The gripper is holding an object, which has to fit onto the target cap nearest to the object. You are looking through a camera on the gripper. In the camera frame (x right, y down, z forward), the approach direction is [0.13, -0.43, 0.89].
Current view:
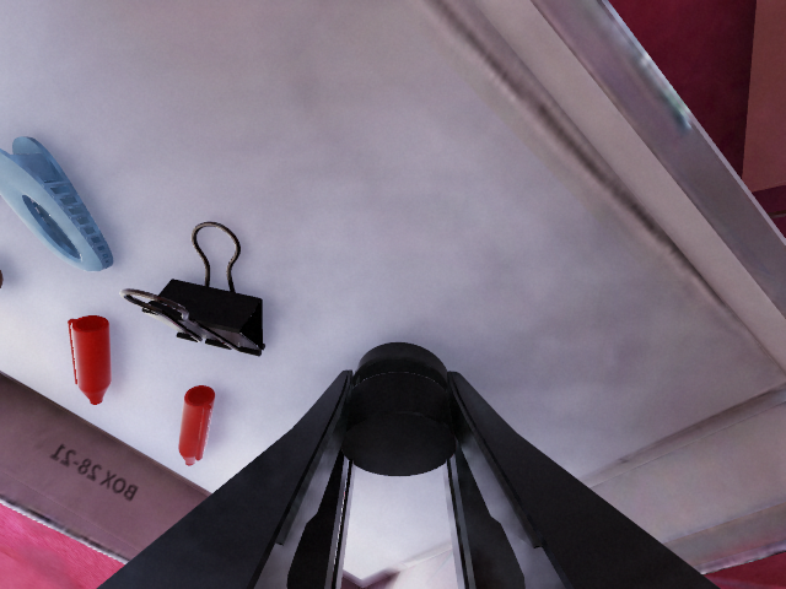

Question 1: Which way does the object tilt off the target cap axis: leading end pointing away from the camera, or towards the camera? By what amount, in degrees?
towards, 8°
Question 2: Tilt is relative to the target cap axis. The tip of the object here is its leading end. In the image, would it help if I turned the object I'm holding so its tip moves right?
Yes
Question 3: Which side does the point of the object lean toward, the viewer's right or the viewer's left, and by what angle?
The viewer's left, 8°
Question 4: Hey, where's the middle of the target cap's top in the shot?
[399, 396]
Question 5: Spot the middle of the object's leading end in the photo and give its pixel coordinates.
[398, 406]
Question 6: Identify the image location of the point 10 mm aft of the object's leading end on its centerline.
[398, 437]
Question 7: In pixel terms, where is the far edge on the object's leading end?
[392, 436]
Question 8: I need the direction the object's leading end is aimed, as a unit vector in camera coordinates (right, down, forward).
[0.00, -0.56, 0.83]
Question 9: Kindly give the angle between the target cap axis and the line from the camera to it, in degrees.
44°
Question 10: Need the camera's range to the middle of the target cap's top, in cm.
10.3 cm
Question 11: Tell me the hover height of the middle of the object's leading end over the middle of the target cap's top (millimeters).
3.9 mm
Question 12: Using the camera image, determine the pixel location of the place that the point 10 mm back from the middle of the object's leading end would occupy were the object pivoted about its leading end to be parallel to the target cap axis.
[393, 434]
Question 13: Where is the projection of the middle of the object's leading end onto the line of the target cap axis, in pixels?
[398, 405]
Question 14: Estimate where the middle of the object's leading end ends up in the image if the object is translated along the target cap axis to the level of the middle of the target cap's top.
[399, 397]
